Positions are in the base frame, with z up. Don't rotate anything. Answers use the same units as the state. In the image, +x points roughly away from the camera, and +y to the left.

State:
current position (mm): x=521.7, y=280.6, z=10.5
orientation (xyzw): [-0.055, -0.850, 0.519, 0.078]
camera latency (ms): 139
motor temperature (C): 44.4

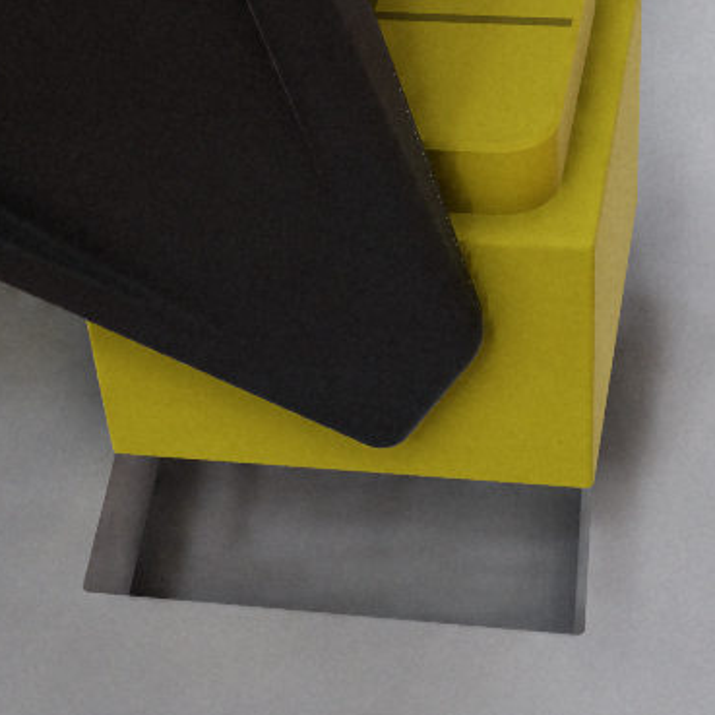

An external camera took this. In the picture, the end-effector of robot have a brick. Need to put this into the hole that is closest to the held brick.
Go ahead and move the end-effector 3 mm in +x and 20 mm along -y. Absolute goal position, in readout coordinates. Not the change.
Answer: x=524.7, y=260.6, z=10.5
